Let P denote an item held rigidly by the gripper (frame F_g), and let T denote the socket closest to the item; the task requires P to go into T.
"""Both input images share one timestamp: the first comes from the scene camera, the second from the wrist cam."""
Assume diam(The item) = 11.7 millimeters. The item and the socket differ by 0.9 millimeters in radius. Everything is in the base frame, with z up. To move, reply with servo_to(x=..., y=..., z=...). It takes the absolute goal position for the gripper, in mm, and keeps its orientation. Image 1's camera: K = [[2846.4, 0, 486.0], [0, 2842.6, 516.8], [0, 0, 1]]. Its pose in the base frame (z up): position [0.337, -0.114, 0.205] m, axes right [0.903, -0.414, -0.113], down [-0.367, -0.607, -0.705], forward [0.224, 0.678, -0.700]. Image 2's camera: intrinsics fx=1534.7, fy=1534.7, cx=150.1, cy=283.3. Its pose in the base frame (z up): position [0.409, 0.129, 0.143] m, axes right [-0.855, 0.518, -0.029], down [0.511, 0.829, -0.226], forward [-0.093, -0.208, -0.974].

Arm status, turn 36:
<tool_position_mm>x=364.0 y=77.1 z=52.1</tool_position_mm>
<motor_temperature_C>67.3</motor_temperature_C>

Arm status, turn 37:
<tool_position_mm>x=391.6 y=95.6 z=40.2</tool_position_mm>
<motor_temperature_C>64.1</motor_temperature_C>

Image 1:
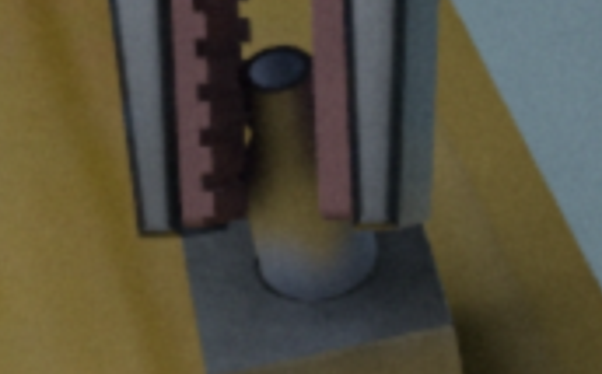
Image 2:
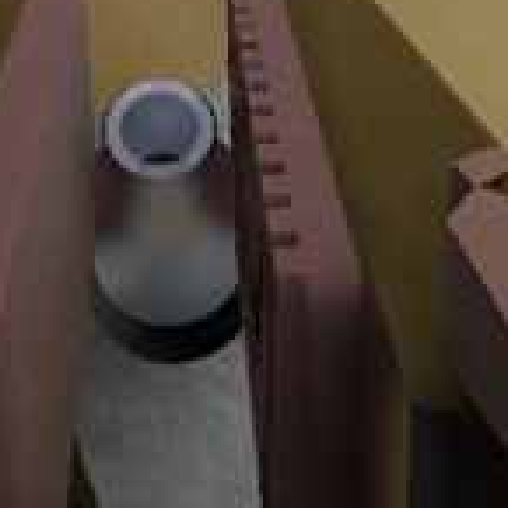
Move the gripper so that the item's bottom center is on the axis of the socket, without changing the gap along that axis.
servo_to(x=392.2, y=97.2, z=40.2)

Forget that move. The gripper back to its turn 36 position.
servo_to(x=364.0, y=77.1, z=52.1)
